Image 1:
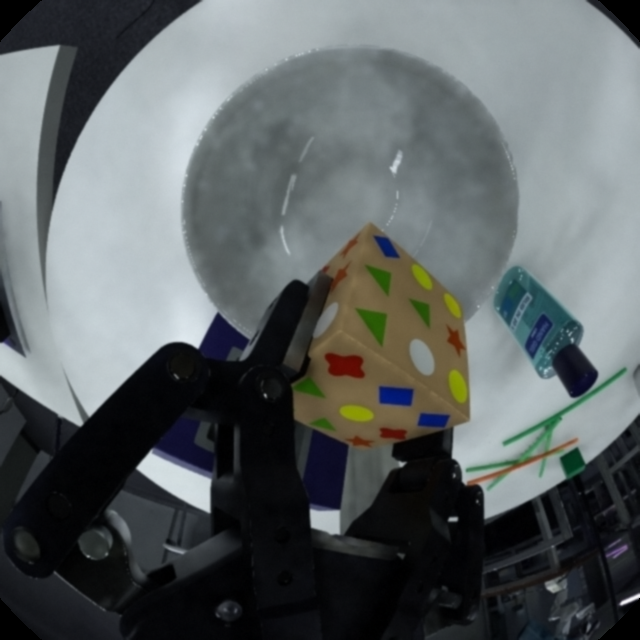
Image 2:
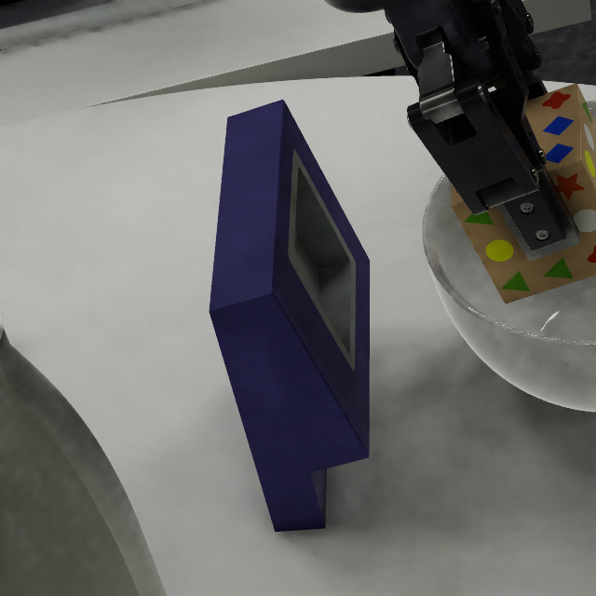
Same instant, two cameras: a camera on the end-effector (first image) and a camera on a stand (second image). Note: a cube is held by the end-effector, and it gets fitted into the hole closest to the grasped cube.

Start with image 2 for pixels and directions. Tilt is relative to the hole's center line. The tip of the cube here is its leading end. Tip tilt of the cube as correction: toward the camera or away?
As correction, the tip should be tilted 2° toward the camera.
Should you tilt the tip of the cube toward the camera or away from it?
toward
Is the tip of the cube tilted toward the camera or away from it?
away
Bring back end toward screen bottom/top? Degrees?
Toward screen bottom, 2°
